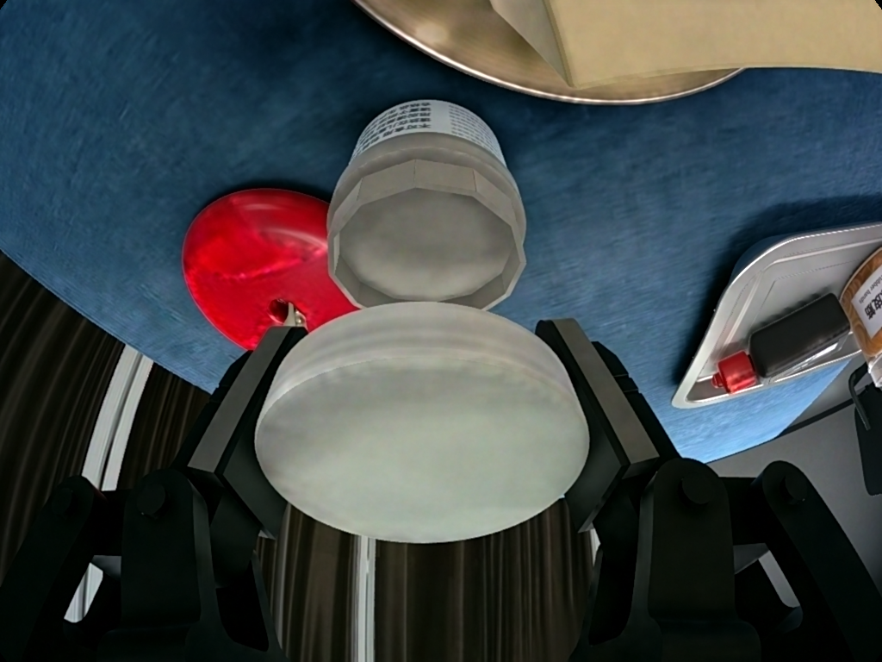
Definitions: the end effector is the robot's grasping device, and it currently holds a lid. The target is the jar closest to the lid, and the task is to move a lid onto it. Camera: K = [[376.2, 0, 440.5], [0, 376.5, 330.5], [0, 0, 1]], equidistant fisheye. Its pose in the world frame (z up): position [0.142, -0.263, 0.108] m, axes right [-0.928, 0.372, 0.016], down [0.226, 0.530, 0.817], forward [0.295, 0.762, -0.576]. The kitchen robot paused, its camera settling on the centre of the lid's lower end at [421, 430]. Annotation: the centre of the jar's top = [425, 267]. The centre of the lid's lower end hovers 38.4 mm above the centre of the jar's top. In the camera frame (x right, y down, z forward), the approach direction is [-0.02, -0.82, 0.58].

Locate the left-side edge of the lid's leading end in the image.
[277, 424]
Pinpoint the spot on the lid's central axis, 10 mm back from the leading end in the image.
[422, 479]
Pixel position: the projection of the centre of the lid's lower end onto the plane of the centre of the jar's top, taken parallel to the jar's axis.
[424, 268]
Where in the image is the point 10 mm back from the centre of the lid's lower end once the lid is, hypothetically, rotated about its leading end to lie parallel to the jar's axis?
[421, 486]
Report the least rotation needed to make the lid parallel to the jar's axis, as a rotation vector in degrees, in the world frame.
[-16, 8, 0]
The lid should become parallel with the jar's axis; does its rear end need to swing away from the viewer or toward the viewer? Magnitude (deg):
Away, 18.2 degrees
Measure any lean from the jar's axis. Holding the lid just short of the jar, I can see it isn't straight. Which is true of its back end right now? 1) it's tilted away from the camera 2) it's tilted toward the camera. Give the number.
2
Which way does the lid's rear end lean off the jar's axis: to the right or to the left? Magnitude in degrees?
Right, 0.5 degrees
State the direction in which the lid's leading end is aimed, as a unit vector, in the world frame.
[0.14, 0.28, -0.95]
